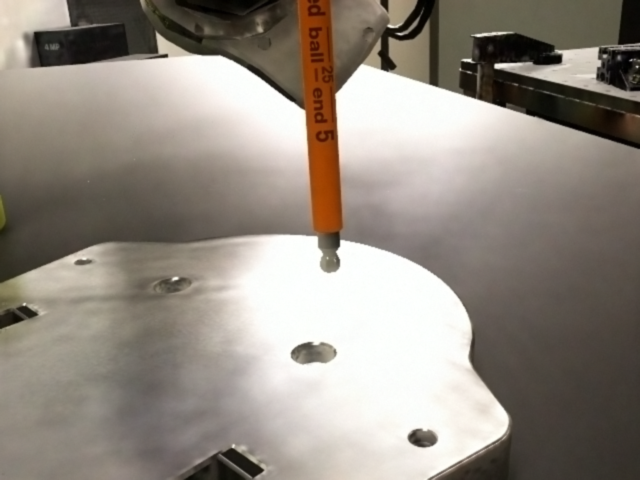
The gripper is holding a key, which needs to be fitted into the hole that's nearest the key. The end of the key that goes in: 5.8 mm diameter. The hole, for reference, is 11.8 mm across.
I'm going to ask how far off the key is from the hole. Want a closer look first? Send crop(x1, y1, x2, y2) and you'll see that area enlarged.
crop(180, 170, 450, 440)
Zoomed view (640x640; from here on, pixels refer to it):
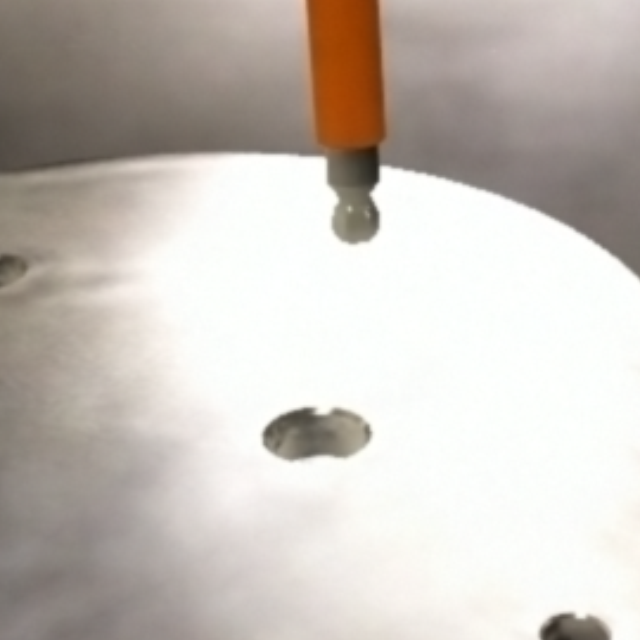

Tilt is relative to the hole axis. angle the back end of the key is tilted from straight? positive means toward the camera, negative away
-5°

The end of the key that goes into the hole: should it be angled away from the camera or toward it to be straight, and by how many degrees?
Away from the camera, 5°

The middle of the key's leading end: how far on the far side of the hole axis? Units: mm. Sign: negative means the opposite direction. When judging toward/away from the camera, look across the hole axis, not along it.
-3.8

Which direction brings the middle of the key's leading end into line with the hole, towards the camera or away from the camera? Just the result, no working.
Away
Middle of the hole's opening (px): [316, 434]
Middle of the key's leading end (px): [356, 239]
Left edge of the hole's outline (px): [266, 437]
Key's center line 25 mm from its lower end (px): [343, 16]
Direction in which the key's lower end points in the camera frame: [0.06, 0.96, 0.28]
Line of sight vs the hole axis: 60°
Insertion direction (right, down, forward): [0.04, 0.93, 0.36]
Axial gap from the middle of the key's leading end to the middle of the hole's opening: 26.7 mm
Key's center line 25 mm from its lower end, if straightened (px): [347, 21]
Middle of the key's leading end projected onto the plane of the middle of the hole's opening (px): [365, 449]
